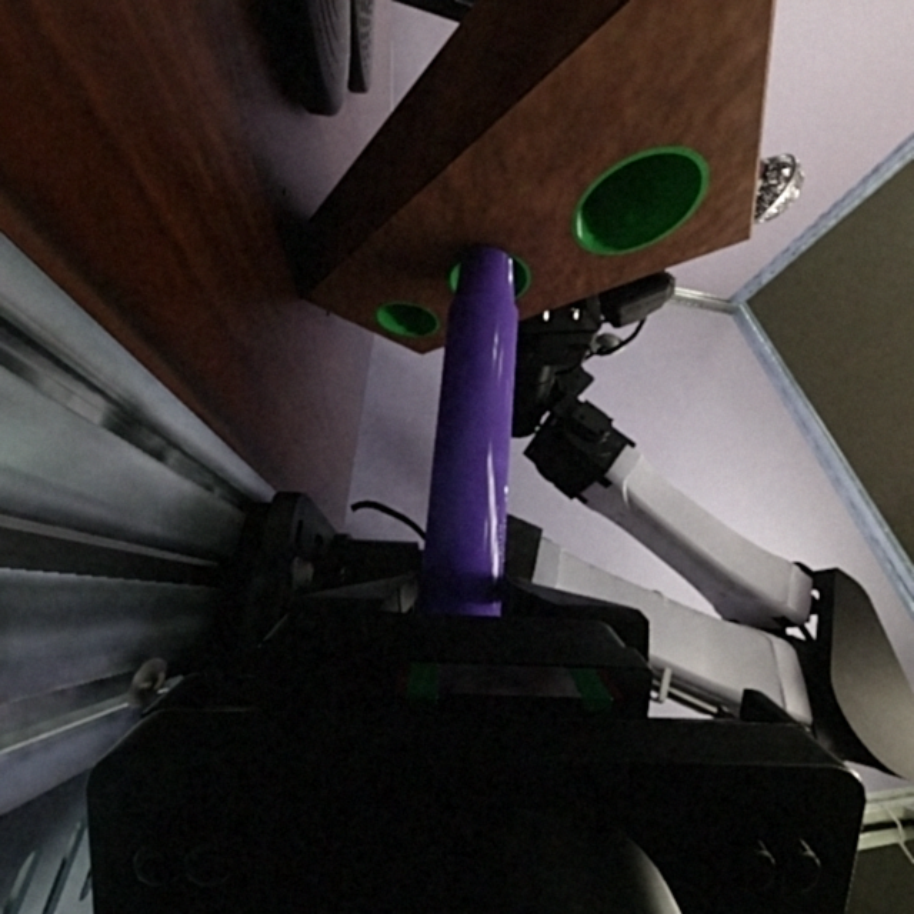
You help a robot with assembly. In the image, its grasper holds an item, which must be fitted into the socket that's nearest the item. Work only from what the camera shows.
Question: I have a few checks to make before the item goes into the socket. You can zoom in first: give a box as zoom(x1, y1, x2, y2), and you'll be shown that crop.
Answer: zoom(300, 140, 680, 520)
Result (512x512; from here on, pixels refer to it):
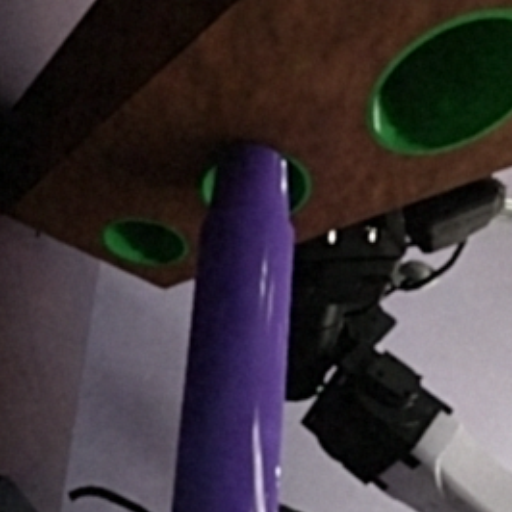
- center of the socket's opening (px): [254, 191]
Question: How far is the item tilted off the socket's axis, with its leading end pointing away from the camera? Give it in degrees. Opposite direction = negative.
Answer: 0
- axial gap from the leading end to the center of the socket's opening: 1 mm
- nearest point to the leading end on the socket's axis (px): [253, 193]
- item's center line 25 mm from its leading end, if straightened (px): [247, 240]
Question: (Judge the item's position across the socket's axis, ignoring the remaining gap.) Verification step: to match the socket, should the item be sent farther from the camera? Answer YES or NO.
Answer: YES
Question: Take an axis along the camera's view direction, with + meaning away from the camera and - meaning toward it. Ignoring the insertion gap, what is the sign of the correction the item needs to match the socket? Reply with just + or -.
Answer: +
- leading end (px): [251, 170]
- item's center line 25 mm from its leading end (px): [245, 240]
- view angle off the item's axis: 53°
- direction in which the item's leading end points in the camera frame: [0.08, -0.99, 0.07]
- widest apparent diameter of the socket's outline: 102 px
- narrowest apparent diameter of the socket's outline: 68 px
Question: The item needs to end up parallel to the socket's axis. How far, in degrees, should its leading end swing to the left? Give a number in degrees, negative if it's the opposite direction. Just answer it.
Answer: 1
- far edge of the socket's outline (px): [252, 221]
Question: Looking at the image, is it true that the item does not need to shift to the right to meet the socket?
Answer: No
